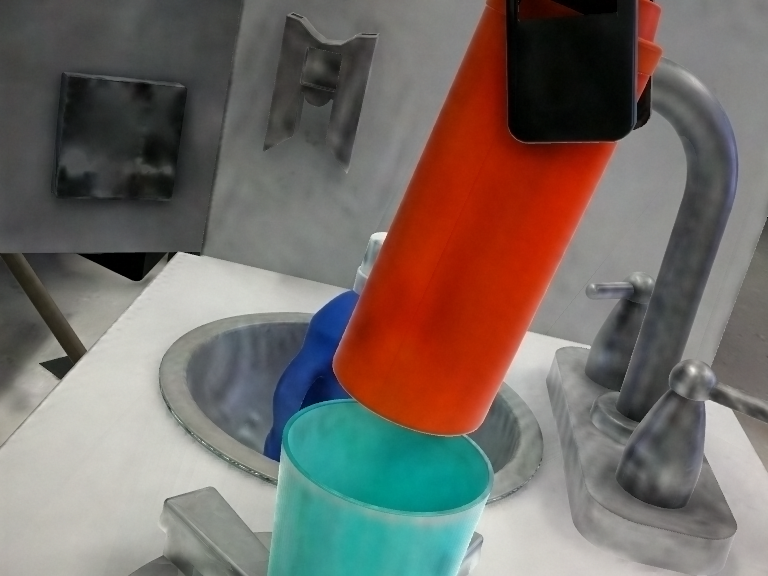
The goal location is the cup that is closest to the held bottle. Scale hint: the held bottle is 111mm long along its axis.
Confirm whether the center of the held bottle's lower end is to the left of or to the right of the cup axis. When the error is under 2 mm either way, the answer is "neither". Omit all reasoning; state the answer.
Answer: neither
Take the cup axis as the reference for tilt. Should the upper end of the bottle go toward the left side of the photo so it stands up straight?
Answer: Yes
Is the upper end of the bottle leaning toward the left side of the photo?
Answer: No
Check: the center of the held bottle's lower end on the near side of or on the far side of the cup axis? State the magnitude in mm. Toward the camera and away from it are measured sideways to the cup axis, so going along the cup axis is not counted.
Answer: near side, 0.3 mm
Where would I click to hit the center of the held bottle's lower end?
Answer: (406, 391)
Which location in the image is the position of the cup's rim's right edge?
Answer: (488, 477)
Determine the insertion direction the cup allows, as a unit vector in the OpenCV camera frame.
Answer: [-0.21, 0.91, 0.34]
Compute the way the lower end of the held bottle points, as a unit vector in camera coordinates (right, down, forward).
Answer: [-0.35, 0.88, 0.33]
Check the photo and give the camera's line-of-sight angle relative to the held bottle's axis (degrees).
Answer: 66 degrees
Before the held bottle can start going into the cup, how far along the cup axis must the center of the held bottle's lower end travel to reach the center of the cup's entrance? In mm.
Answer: 15.7 mm
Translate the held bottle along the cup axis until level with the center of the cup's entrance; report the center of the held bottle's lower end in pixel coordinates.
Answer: (391, 452)
